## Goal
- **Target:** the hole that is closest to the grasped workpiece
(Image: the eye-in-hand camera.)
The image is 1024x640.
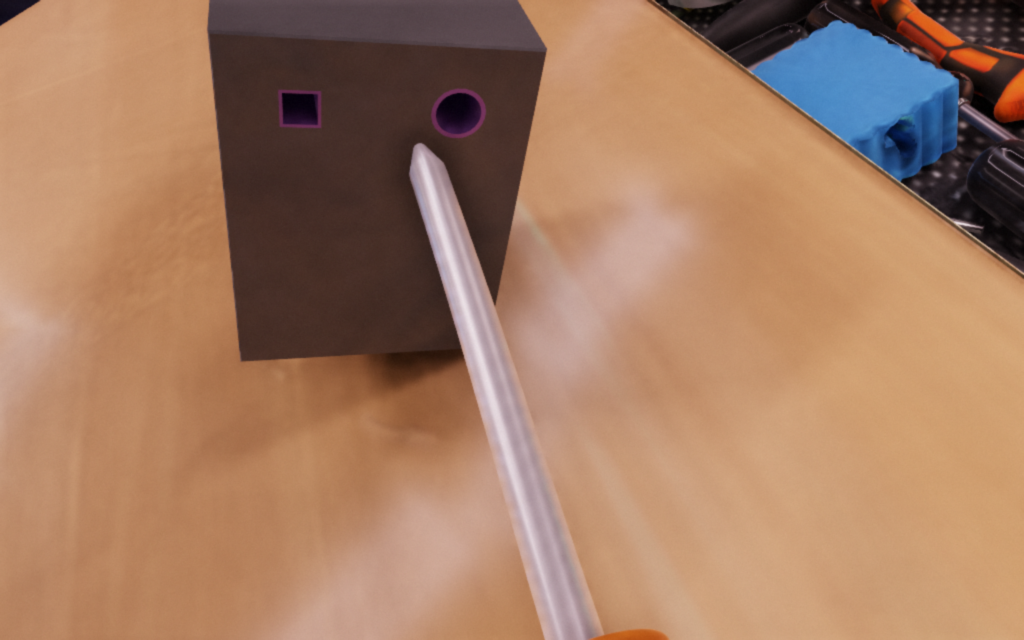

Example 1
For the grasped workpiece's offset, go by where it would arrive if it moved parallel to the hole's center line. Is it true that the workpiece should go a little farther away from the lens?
Yes
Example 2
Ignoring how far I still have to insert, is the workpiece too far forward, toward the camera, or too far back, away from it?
It's too far forward.
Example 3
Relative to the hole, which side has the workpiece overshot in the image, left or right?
Left
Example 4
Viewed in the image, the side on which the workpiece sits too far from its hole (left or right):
Left
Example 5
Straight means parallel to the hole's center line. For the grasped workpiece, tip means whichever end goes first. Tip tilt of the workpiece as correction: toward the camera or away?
As correction, the tip should be tilted 8° away from the camera.
